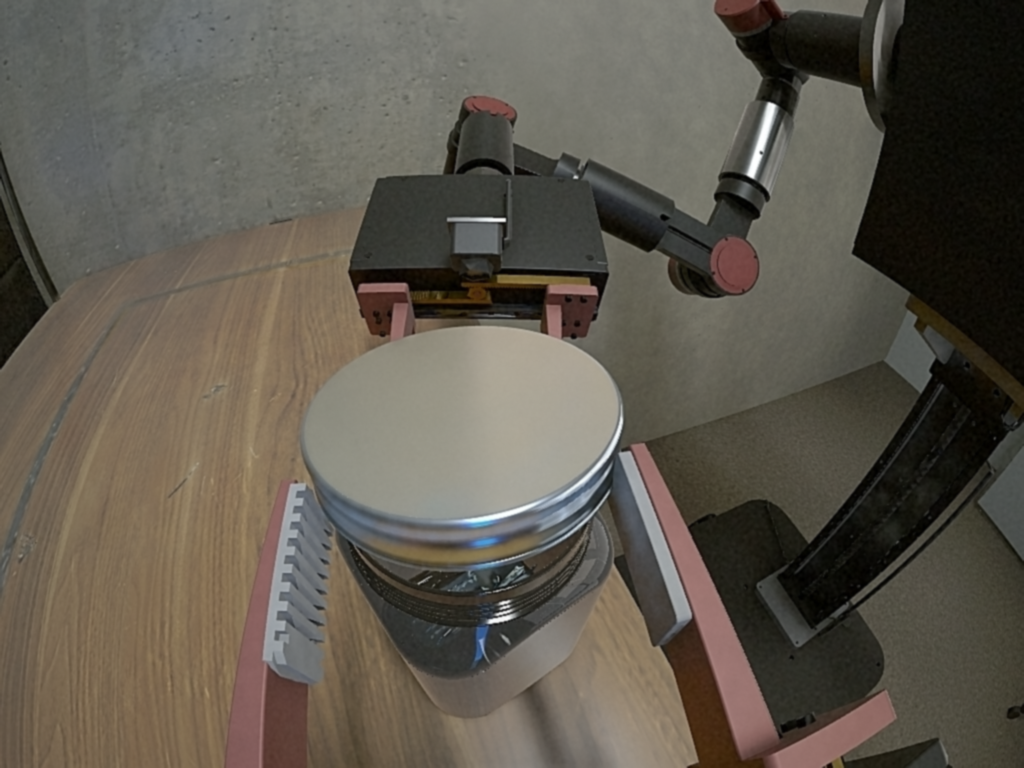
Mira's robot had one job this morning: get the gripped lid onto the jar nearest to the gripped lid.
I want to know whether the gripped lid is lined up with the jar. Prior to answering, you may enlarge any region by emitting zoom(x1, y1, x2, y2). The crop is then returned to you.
zoom(220, 240, 650, 670)
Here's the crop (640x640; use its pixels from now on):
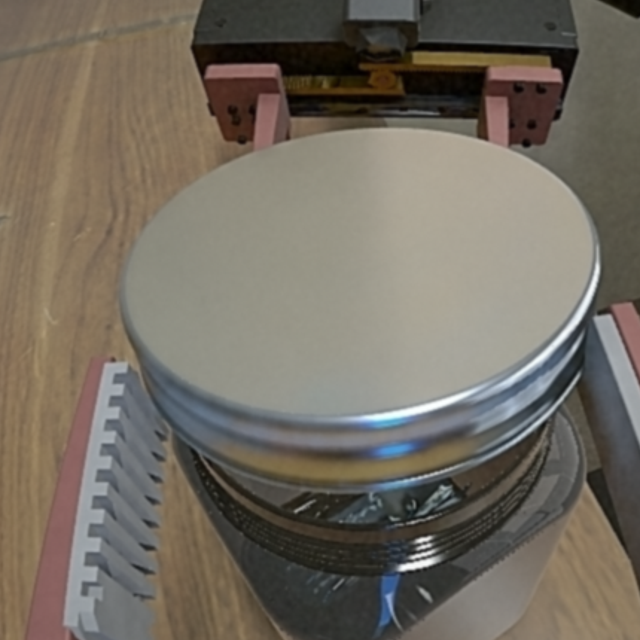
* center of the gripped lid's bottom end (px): [364, 304]
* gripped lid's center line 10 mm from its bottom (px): [358, 261]
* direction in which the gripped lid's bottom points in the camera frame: [0.04, 0.84, 0.55]
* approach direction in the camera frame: [-0.03, 0.77, 0.63]
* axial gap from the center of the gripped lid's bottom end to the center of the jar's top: 14.0 mm
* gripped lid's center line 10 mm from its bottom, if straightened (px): [361, 265]
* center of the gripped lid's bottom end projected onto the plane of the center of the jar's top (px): [367, 352]
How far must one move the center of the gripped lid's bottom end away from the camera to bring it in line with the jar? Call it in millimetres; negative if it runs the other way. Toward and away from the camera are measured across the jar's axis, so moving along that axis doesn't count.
0.3
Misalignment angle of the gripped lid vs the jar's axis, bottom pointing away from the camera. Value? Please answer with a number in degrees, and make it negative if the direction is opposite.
-7
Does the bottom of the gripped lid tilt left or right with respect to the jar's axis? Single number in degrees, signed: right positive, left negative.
3
